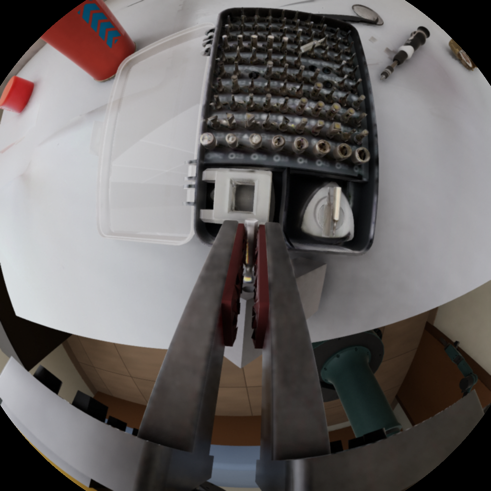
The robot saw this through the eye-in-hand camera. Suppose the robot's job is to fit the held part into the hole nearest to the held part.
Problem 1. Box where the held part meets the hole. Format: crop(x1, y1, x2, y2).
crop(200, 220, 300, 320)
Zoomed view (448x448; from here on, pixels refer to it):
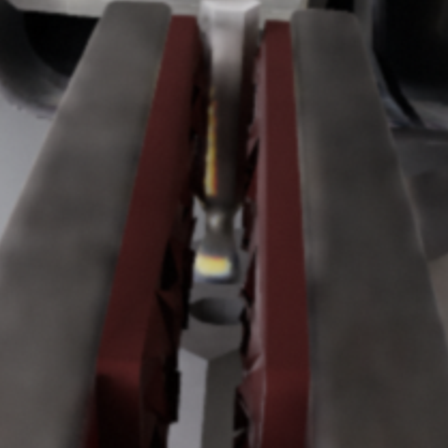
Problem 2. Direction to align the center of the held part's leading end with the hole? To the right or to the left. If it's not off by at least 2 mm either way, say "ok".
ok
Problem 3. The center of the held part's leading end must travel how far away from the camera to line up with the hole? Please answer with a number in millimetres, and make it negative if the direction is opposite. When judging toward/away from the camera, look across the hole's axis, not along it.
0.4
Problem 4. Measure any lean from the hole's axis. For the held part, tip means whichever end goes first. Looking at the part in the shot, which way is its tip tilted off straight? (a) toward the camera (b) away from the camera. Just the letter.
b
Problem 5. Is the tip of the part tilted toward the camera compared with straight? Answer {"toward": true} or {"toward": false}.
{"toward": false}
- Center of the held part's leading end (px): [216, 281]
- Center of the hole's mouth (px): [220, 311]
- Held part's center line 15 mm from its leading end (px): [224, 139]
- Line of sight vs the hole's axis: 66.0°
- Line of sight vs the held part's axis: 51.0°
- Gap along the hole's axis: 3.1 mm
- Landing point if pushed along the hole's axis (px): [214, 312]
